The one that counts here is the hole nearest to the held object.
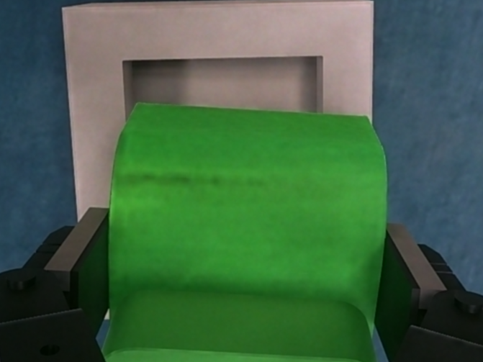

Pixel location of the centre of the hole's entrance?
[225, 154]
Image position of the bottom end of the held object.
[246, 211]
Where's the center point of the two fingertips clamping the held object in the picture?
[244, 254]
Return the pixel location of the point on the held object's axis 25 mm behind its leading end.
[244, 262]
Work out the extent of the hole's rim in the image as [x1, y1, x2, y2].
[122, 55, 323, 249]
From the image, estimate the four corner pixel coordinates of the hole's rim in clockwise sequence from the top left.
[122, 60], [322, 55], [323, 244], [133, 249]
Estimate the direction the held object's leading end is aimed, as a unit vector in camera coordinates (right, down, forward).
[0.01, -0.32, 0.95]
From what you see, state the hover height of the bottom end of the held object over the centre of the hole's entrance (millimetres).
31
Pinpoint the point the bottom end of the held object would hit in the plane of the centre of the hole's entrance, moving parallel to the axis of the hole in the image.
[245, 176]
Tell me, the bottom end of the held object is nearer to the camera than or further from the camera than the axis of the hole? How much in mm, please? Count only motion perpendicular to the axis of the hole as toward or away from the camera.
7 mm further
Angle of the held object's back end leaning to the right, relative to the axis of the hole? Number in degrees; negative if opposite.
-1
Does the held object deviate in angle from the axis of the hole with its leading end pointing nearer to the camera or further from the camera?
nearer
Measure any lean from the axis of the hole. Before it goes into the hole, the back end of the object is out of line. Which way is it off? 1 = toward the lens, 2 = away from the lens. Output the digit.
2
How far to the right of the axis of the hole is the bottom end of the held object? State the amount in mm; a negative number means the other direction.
7
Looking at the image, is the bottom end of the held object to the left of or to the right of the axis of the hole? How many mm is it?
7 mm right
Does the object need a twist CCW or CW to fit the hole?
It needs a 5° twist CCW.
